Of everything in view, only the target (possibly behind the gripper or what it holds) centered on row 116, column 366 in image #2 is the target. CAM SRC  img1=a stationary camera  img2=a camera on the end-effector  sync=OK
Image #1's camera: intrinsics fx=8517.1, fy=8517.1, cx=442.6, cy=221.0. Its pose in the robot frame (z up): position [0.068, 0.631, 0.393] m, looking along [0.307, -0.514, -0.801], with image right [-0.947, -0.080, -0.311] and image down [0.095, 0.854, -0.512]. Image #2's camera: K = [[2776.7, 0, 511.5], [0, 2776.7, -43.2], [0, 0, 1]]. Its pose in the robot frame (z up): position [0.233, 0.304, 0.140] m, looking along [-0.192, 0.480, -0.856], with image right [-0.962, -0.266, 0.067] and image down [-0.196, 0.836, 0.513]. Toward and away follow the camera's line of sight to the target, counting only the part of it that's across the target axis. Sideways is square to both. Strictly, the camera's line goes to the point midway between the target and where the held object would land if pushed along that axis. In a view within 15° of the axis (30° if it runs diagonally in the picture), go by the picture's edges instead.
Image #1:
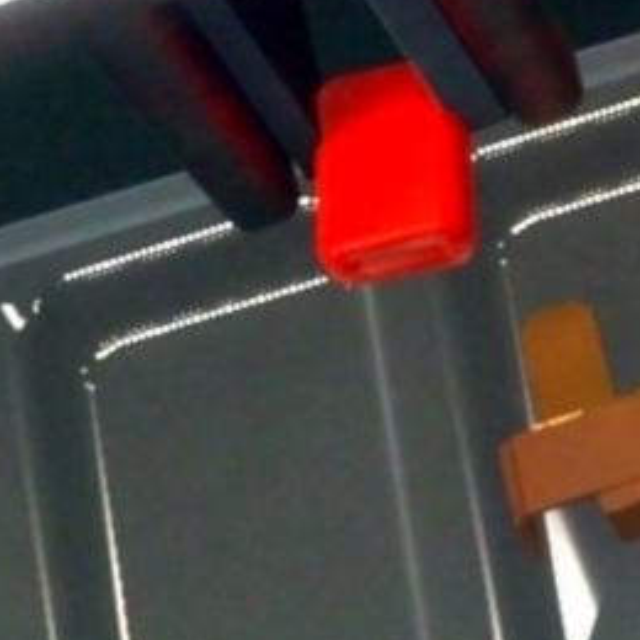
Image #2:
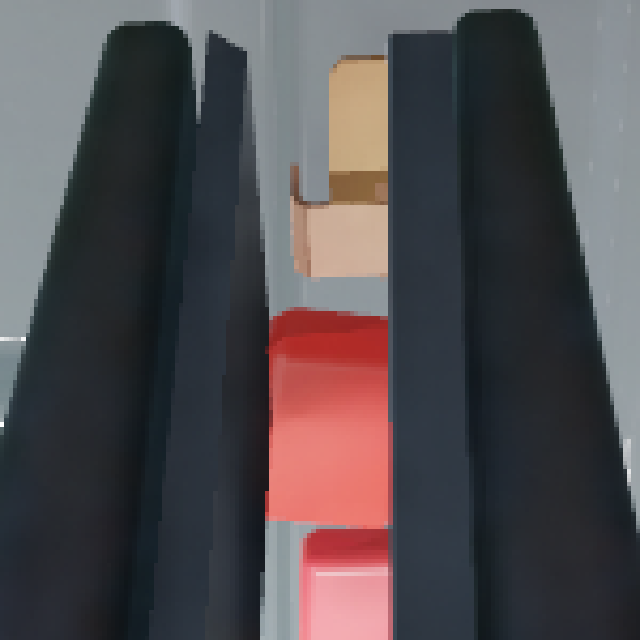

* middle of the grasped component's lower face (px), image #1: (408, 189)
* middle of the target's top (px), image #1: (566, 362)
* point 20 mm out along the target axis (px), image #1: (455, 178)
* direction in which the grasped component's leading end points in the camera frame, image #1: [0.33, 0.49, 0.81]
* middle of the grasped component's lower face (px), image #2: (334, 386)
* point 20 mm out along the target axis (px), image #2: (374, 331)
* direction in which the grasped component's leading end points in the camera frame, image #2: [-0.04, -0.53, 0.85]
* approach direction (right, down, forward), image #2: [-0.07, -0.51, 0.86]
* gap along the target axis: 22.5 mm
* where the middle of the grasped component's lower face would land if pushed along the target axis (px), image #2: (330, 139)
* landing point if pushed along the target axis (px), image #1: (535, 397)
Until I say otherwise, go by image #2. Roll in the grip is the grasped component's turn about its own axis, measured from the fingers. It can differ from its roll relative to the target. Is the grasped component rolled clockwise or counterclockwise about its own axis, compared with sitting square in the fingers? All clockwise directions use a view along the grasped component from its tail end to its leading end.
clockwise
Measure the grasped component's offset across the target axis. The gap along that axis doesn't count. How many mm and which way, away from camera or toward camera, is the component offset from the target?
1.5 mm away from the camera.
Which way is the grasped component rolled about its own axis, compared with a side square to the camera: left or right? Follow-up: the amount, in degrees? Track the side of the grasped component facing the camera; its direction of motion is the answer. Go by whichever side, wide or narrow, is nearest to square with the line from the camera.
right, 6°
